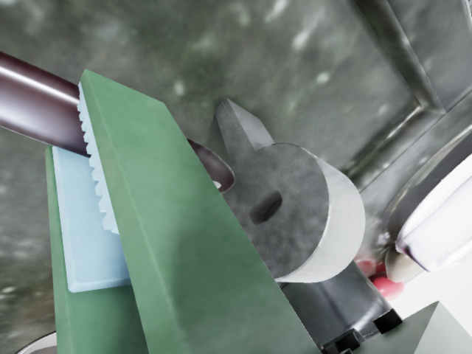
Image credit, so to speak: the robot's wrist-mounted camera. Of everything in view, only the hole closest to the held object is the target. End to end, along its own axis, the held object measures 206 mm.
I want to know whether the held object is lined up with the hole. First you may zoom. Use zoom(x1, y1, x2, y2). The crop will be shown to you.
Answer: zoom(200, 150, 300, 250)
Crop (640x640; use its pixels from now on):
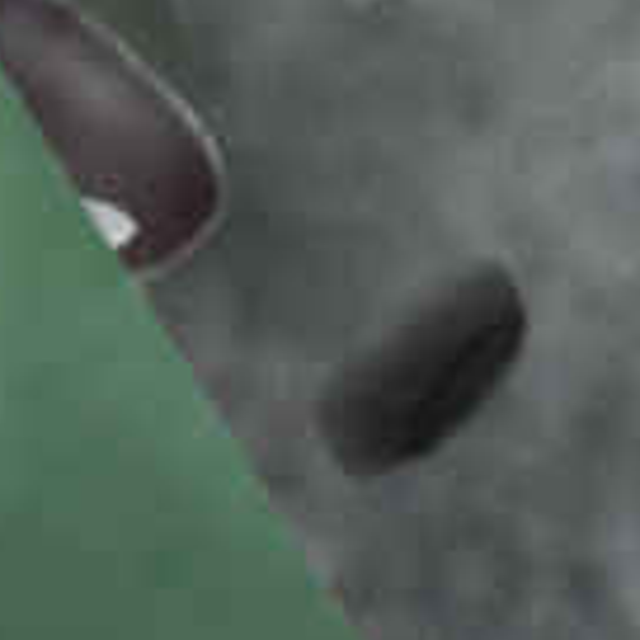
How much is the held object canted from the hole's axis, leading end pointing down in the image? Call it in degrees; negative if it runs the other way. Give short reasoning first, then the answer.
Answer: Leading end at (193, 221)
10 mm back along its center line: (68, 170)
If it were straight, that would be at (73, 178)
The difference has a component of 6.1 px up in the image
At about 16.8 px/mm, that's 6.1 / 16.8 = 0.4 mm
Its tail end leans asin(0.4 / 10) = 2° that way, so its leading end points down in the image
So: 2
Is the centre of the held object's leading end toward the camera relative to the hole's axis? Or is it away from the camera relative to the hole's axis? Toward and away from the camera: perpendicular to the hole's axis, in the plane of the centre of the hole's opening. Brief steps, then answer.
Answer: Leading end at (193, 221), hole at (417, 367)
Gap along the axis ≈ 19.8 mm
Pushed straight in, it lands at (394, 294)
Its miss has a component of 45.6 px away from the camera
Scale that way ≈ 10.8 px/mm
Offset = 45.6 / 10.8 = 4.2 mm
So: Away
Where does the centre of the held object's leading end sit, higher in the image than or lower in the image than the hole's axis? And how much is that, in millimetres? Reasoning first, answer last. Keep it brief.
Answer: Leading end at (193, 221), hole at (417, 367)
Gap along the axis ≈ 19.8 mm
Pushed straight in, it lands at (394, 294)
Its miss has a component of 62.1 px up in the image
Scale that way ≈ 14.36 px/mm
Offset = 62.1 / 14.36 = 4.3 mm
So: Higher, 4.3 mm
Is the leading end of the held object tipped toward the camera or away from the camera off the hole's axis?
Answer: Toward
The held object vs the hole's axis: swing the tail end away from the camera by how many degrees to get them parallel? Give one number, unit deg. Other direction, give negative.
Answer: -5
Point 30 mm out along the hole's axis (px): (88, 262)
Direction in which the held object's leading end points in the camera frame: [0.74, 0.32, 0.59]
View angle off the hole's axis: 41 degrees
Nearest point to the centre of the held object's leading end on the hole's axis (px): (213, 302)
